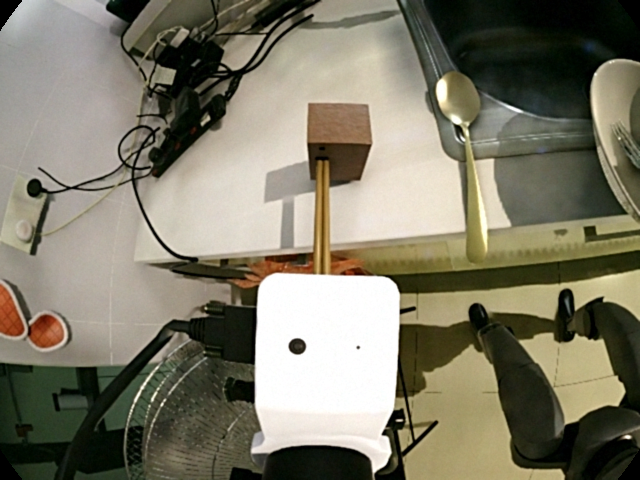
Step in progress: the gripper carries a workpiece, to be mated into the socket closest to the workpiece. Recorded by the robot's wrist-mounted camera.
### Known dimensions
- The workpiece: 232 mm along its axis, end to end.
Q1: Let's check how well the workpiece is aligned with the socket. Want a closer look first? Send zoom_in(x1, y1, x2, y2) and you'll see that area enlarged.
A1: zoom_in(270, 130, 370, 230)
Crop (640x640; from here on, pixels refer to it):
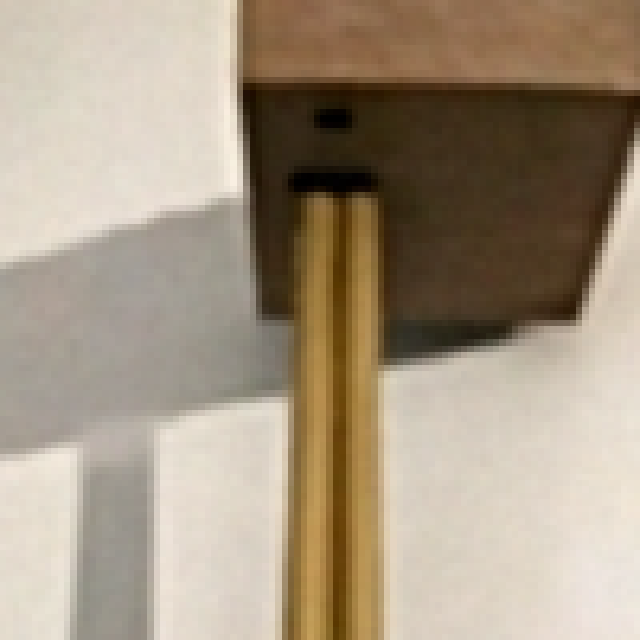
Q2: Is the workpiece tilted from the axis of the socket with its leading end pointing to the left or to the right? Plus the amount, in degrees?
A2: 0°
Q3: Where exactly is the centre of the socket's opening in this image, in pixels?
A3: (332, 182)
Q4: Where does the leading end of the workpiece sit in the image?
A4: (337, 200)
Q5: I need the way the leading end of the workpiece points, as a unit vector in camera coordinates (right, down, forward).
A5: [0.01, -0.98, 0.19]
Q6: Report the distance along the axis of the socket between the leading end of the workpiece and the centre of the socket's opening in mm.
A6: 3 mm
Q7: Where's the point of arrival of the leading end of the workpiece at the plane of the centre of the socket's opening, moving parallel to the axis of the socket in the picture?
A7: (337, 184)
